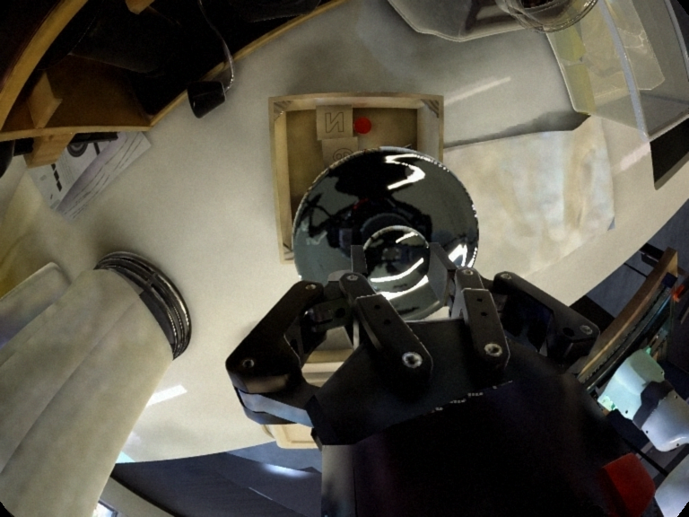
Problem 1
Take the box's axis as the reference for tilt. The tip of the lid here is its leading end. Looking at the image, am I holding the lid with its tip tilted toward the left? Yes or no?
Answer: No
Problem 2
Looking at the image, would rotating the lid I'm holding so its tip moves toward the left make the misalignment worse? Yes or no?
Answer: No
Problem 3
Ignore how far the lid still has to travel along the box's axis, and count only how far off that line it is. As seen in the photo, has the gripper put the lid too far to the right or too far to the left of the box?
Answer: It has put it too far to the right.
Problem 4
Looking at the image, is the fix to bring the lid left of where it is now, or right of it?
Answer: The fix is to bring it left.
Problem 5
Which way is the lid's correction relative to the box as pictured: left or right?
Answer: Left
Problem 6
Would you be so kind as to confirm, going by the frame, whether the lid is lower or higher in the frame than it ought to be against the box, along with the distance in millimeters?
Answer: Lower, 40 mm
